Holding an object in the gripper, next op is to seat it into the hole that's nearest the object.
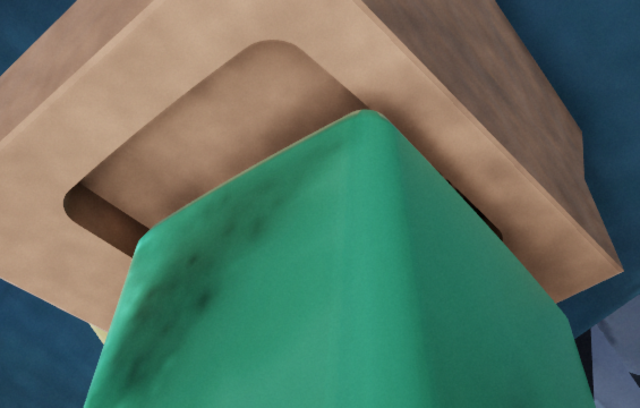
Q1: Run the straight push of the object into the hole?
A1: No. Swing the object's back end 5 degrees to the right, pivoting on its leading end. Roll it 3 degrees anticlockwise, as seen from its back end. Shift the object 12.9 mm to the left and 7.4 mm nearer to the camera. Then guide it straight in.
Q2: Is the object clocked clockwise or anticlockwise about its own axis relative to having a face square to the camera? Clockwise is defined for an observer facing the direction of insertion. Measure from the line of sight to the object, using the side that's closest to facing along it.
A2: Anticlockwise
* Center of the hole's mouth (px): (291, 226)
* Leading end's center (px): (358, 267)
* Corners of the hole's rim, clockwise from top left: (44, 207), (274, 20), (518, 244), (301, 358)
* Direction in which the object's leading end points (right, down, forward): [0.06, -0.72, 0.69]
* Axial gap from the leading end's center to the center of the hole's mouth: 6.4 mm
